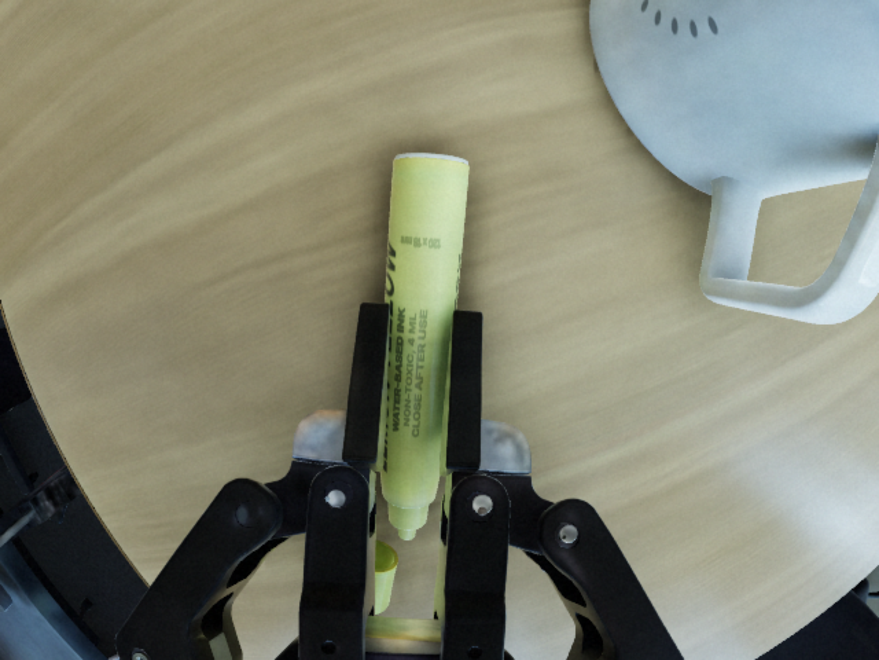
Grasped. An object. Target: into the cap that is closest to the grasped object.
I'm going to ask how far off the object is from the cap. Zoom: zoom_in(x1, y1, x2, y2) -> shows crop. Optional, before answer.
zoom_in(310, 450, 460, 600)
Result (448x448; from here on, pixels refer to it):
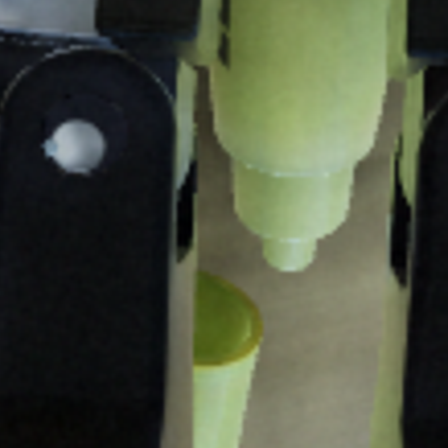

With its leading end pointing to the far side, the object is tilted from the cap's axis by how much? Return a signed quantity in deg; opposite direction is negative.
3

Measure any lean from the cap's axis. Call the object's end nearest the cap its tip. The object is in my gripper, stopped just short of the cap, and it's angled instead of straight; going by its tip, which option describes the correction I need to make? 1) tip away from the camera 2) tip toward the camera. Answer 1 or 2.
2

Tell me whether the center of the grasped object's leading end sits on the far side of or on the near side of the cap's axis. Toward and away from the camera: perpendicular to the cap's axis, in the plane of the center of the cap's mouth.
far side

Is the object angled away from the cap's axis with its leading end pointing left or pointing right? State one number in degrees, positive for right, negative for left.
11

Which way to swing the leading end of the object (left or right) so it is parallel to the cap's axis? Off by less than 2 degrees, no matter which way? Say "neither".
left
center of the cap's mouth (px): [193, 314]
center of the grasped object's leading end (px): [287, 268]
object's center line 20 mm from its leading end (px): [295, 122]
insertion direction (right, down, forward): [-0.26, 0.94, 0.21]
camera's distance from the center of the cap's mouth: 14.6 cm
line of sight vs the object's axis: 47 degrees
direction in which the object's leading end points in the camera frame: [-0.08, 0.97, 0.25]
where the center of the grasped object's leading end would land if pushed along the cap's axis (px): [270, 321]
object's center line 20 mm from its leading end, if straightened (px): [333, 125]
